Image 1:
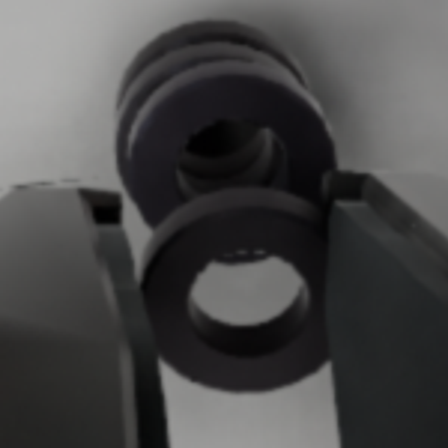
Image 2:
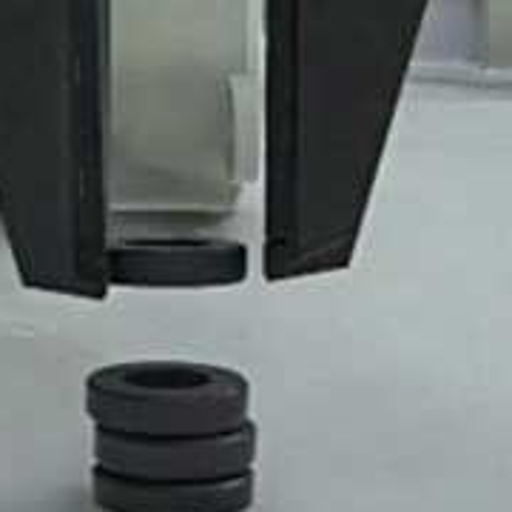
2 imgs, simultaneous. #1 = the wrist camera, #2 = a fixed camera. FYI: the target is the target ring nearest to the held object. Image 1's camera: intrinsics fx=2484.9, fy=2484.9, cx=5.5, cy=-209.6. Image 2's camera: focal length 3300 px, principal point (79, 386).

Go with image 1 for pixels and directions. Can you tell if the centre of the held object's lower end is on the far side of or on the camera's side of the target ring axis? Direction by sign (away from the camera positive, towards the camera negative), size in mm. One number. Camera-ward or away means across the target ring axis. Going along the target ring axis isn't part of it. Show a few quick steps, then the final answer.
Image 1: leading end at (244, 277), target ring at (233, 173)
Image 2: leading end at (165, 280), target ring at (167, 377)
Let g be the gap along the axis, d the offset away from image 1's camera, and s the offset to the right in image 1
s ≈ -0.3 mm
In image 1 it looks 4.5 mm out along the axis: 0.43 g + 0.9 d = 4.5
In image 2 it looks 5.6 mm out along the axis: 0.97 g + 0.22 d - 0.04 s = 5.6
Solving: g = 5.2 mm, d = 2.5 mm
So: 2.5
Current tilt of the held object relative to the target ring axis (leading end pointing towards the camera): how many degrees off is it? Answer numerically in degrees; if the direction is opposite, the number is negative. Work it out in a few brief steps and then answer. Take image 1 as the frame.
Leading end at (244, 277)
10 mm back along its center line: (265, 416)
If it were straight, that would be at (264, 396)
The difference has a component of 20.5 px away from the camera
At about 22.26 px/mm, that's 20.5 / 22.26 = 0.9 mm
Its rear end leans asin(0.9 / 10) = 5° that way, so its leading end points towards the camera
So: 5
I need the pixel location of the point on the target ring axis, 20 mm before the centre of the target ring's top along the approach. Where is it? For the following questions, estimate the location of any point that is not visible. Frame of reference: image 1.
(273, 403)
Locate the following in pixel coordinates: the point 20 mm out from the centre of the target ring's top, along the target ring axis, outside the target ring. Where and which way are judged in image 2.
(172, 28)
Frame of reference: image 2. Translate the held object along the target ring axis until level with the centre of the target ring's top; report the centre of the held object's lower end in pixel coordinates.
(164, 368)
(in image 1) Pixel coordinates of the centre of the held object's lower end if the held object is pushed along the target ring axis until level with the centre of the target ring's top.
(235, 223)
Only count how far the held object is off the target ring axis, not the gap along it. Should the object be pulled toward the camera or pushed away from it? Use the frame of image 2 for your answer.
pulled
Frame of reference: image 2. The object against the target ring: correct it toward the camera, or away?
toward the camera
